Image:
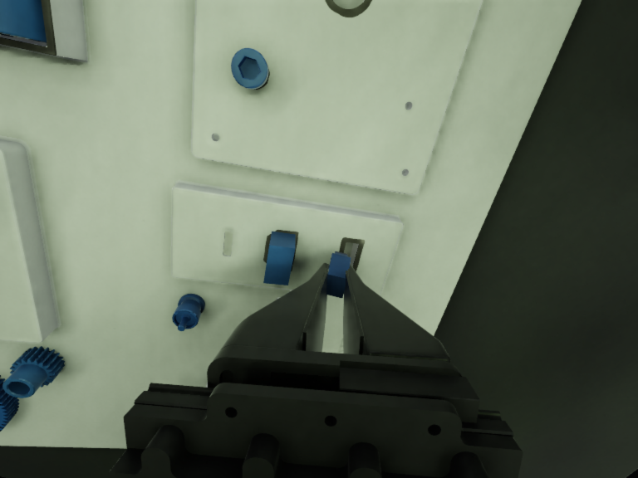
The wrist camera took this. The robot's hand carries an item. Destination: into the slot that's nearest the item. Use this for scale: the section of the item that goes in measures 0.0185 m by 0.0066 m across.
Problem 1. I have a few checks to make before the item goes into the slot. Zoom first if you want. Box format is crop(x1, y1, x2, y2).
crop(280, 210, 390, 320)
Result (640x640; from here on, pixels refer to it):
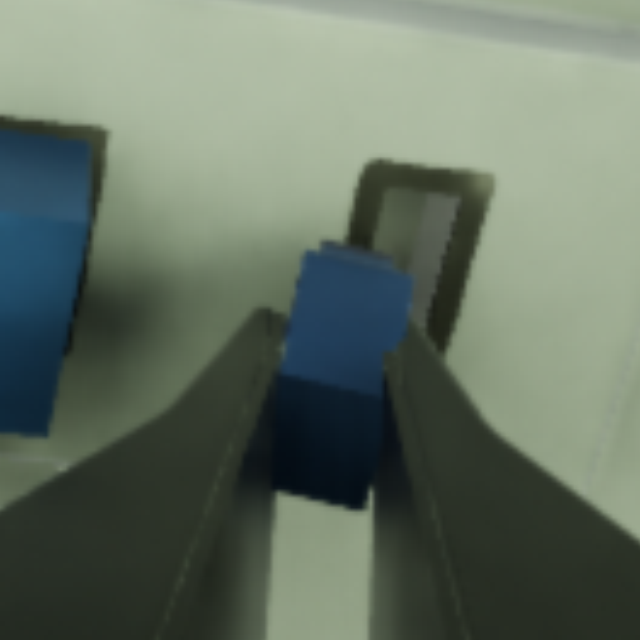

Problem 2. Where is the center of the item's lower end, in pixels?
[335, 340]

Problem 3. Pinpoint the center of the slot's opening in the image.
[401, 283]

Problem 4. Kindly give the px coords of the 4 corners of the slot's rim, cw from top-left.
[386, 185], [464, 196], [415, 375], [339, 366]

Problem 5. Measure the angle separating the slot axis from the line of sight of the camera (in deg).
31°

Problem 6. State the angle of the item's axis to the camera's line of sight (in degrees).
18°

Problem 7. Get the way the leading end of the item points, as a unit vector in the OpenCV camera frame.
[0.09, -0.22, 0.97]

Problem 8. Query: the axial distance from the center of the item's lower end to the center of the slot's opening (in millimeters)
5 mm

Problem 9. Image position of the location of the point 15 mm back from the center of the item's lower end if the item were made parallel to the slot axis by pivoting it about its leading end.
[361, 430]

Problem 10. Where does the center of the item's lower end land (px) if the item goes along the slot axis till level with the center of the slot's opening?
[326, 312]

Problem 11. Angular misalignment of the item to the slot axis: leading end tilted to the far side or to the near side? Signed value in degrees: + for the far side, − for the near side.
15

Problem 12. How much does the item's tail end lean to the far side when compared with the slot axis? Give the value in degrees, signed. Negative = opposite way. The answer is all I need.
-15

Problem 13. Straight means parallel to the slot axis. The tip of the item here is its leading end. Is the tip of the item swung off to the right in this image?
Yes.

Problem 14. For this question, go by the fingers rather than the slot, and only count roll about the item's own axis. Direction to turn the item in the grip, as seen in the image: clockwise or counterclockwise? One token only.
counterclockwise

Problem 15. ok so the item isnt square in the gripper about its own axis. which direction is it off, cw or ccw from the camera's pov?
cw
